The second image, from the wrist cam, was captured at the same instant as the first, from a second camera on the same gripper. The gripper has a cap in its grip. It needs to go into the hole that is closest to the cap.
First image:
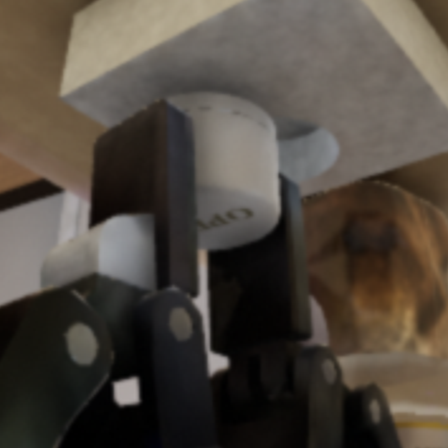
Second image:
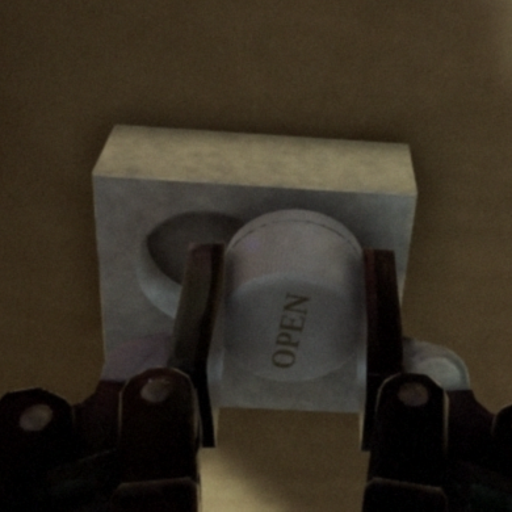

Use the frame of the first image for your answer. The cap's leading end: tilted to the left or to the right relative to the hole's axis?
Left

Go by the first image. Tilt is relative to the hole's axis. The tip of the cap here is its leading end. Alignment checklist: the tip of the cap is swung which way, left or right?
left

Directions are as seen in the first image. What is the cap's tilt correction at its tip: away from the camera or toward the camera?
The tip needs 2° toward the camera.

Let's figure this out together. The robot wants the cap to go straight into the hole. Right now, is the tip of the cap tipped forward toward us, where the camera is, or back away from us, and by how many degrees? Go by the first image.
Back away from us, 2 degrees.

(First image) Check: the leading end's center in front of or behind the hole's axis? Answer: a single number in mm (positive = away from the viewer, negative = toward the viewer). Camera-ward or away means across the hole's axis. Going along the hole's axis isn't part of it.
-13.1

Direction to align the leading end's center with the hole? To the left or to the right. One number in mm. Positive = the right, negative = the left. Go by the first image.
15.4
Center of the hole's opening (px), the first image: (271, 154)
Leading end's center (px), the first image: (203, 134)
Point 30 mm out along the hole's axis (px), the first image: (273, 275)
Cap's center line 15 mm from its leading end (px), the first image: (204, 196)
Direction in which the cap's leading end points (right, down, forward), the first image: [0.00, -0.85, 0.52]
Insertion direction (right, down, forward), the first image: [0.05, -0.87, 0.49]
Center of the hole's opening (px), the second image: (207, 270)
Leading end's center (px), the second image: (294, 266)
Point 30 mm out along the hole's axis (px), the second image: (189, 358)
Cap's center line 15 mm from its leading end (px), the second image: (291, 311)
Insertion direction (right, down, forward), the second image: [-0.02, -0.50, 0.86]
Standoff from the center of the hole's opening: 2.9 mm
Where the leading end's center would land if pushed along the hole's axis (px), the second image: (294, 259)
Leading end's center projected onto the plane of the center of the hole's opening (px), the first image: (203, 123)
